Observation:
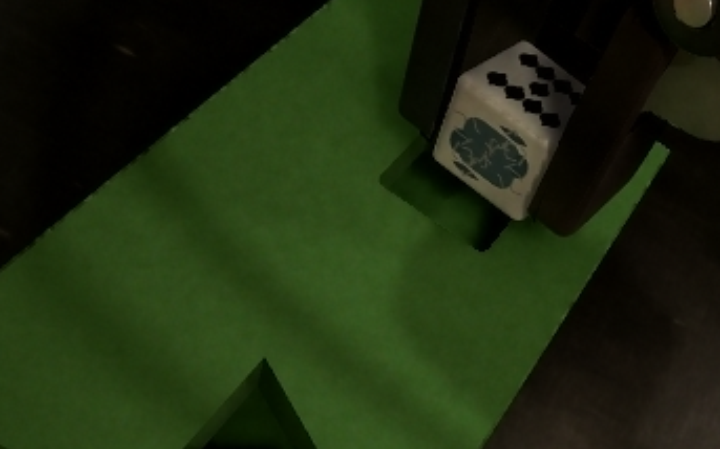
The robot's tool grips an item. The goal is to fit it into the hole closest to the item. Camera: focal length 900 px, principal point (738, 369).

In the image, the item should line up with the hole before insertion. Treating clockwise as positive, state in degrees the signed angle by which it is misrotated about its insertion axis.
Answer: +8.7°
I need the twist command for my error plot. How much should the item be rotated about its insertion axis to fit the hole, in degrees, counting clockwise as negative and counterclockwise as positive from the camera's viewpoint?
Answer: 8.7°
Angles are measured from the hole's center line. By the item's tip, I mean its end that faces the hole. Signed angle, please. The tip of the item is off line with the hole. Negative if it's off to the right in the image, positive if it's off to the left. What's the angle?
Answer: -4.1°
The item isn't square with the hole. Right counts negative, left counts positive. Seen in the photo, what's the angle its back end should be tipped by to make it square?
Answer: -4.1°
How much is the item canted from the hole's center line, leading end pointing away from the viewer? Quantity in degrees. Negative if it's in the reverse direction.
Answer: -8.2
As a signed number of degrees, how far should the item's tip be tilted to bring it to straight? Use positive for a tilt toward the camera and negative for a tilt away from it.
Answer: -8.2°
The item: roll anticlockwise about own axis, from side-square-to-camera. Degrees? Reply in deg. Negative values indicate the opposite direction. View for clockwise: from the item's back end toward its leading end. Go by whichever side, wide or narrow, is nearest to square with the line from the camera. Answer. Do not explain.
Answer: -20.2
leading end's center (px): (504, 169)
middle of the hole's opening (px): (462, 181)
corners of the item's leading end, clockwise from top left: (427, 158), (492, 115), (575, 179), (518, 227)
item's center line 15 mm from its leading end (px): (536, 94)
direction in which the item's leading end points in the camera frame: [-0.47, 0.54, 0.70]
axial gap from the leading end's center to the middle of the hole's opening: 7.0 mm
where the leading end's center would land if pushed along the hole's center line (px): (490, 195)
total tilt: 9.2°
